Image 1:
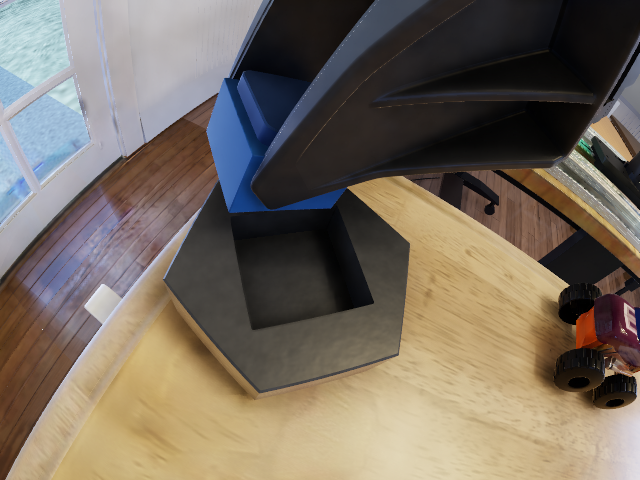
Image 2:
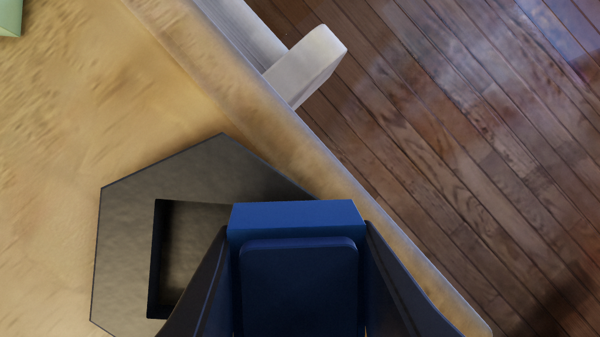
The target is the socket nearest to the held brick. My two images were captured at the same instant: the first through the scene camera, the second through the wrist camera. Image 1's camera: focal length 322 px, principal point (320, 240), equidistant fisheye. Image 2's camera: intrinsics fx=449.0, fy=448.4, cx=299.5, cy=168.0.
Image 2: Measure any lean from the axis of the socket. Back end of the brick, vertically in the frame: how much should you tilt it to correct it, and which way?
14°, up

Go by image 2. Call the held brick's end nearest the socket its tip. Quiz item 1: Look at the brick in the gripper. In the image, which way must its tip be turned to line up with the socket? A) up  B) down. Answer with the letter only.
B

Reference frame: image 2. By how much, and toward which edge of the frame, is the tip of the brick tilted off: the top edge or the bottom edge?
14° toward the top edge

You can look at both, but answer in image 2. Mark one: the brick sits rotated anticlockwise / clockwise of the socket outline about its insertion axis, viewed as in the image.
anticlockwise

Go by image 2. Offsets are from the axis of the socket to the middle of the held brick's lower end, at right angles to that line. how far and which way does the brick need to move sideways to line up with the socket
24.8 mm left

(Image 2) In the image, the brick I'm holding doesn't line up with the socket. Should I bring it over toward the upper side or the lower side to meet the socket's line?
lower

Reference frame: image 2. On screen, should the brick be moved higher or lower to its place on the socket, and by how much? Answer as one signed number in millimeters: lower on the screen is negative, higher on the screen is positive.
-4.5 mm
